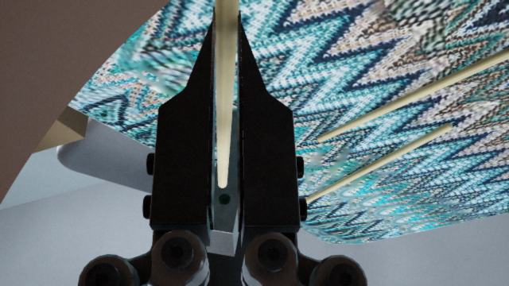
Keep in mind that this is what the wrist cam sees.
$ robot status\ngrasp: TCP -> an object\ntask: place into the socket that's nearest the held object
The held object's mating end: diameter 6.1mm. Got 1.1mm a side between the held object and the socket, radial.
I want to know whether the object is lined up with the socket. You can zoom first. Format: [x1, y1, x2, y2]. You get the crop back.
[170, 150, 270, 250]
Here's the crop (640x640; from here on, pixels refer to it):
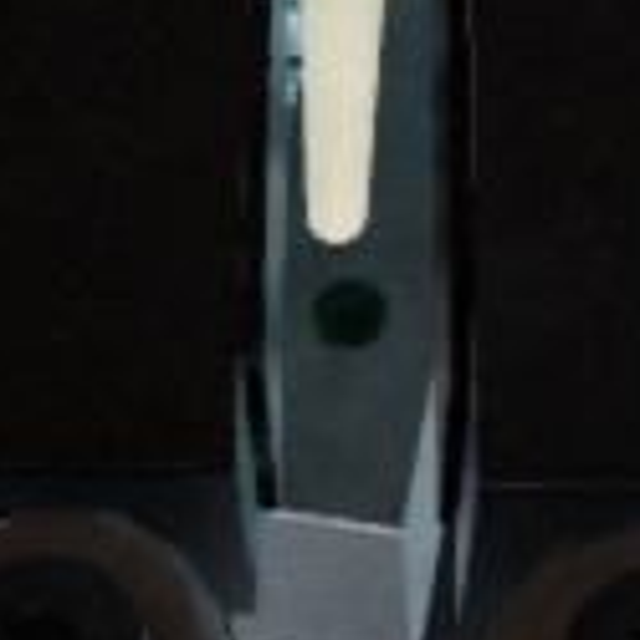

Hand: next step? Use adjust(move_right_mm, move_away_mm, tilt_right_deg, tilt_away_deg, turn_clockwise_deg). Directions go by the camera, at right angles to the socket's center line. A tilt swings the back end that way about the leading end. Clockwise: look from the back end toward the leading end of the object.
adjust(0.3, 2.1, -2, 12, 0)

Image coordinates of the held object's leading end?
x=336, y=216

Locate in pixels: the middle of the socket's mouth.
x=349, y=313

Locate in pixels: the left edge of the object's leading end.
x=307, y=219

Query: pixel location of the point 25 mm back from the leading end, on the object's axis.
x=338, y=153

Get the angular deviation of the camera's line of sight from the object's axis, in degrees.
14°

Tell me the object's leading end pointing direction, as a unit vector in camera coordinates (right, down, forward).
[-0.07, 0.33, 0.94]

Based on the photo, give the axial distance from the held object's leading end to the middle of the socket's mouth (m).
0.030 m

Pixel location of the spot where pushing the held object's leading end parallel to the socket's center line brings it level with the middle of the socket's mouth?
x=348, y=330
